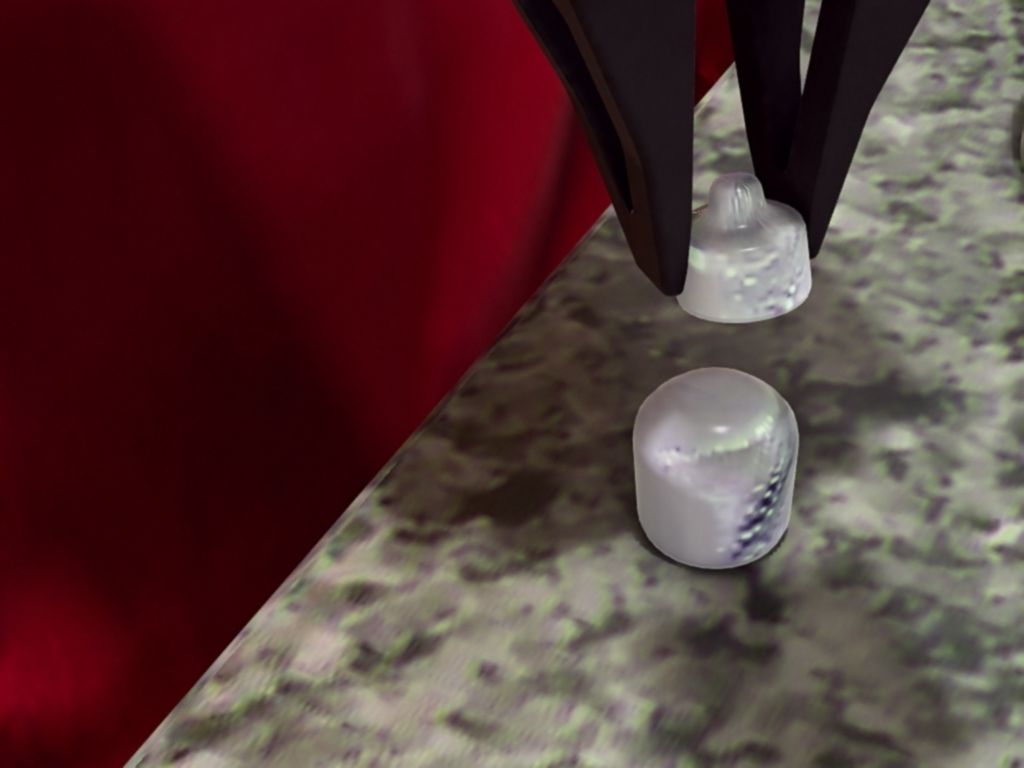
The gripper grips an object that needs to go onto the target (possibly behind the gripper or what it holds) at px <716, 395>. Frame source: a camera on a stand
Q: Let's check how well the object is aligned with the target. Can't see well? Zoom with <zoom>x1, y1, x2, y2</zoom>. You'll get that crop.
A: <zoom>550, 170, 920, 540</zoom>
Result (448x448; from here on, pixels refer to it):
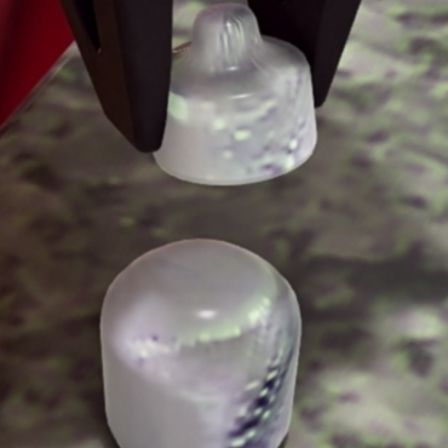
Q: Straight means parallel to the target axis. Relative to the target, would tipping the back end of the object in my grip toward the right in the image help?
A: Yes
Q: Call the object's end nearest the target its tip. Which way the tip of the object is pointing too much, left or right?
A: It points too much to the right.
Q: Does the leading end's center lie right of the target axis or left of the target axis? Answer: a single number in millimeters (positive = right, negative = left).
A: 4.2
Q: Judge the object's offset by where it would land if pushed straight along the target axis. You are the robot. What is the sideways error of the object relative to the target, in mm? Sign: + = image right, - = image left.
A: +4.2 mm
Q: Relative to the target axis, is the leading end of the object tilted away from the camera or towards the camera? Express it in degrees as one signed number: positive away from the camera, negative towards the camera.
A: -12
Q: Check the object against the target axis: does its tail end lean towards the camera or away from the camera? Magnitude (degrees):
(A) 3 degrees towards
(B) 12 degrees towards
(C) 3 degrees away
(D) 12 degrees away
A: D
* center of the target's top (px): [201, 273]
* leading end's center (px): [234, 150]
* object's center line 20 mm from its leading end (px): [224, 18]
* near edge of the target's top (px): [200, 313]
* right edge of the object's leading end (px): [317, 145]
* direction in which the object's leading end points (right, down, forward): [0.12, 0.87, 0.48]
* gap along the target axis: 23.2 mm
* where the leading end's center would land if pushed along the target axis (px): [230, 274]
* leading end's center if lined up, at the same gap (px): [204, 149]
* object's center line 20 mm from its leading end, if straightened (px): [238, 33]
